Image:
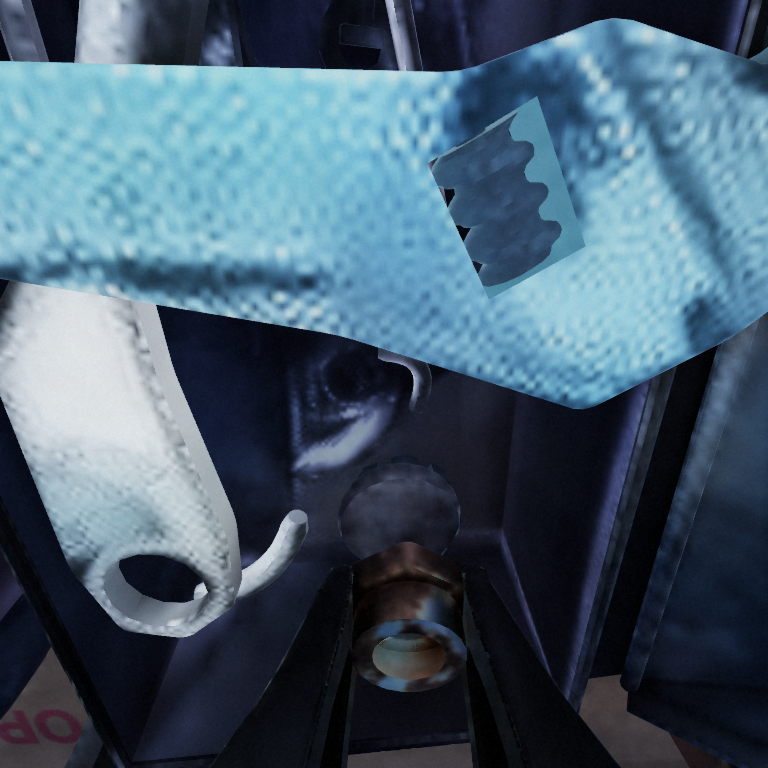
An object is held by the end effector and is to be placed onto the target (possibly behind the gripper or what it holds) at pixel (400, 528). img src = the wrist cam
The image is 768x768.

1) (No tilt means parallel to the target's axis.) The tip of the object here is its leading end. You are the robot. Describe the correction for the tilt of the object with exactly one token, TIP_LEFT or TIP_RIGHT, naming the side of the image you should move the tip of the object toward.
TIP_LEFT
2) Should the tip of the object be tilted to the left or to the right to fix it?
The tip should be tilted to the left.
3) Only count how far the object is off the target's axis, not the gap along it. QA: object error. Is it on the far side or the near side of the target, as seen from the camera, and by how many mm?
Far side, 2 mm
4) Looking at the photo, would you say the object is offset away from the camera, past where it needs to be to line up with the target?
Yes
